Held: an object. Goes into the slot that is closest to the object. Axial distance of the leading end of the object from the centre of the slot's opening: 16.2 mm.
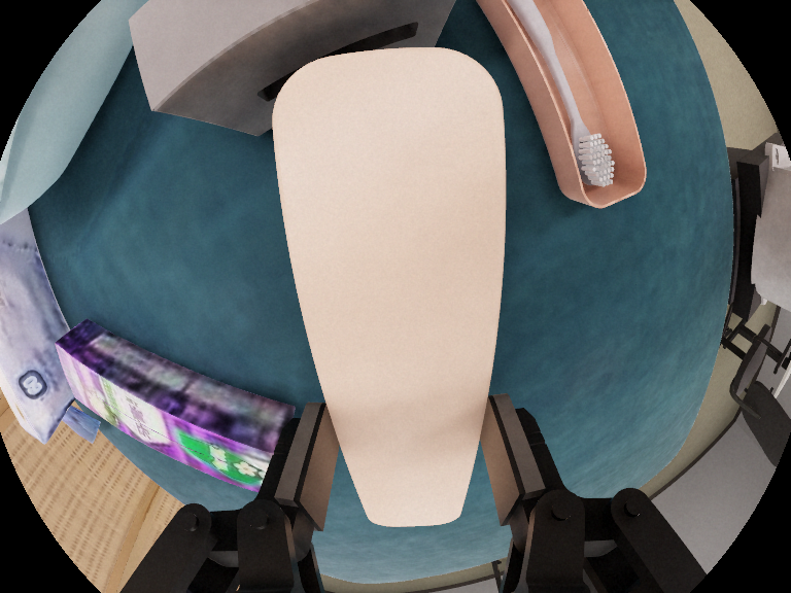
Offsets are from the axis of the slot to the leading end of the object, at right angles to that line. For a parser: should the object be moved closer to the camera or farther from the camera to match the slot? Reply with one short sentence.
It should be moved farther from the camera.
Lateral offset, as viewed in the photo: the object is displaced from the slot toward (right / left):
Right
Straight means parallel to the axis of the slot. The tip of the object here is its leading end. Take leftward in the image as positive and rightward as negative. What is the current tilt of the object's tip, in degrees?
-20°
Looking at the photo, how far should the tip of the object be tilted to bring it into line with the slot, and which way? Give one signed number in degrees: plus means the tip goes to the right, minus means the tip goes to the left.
-20°
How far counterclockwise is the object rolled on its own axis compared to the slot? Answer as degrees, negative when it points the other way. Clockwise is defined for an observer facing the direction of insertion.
4
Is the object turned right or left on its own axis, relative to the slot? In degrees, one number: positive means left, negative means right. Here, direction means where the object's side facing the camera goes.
4
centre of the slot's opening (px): (337, 57)
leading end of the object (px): (381, 53)
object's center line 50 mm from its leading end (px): (397, 264)
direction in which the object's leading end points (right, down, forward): [-0.07, -0.91, -0.41]
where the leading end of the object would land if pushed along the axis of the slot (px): (352, 5)
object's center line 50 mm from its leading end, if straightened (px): (469, 247)
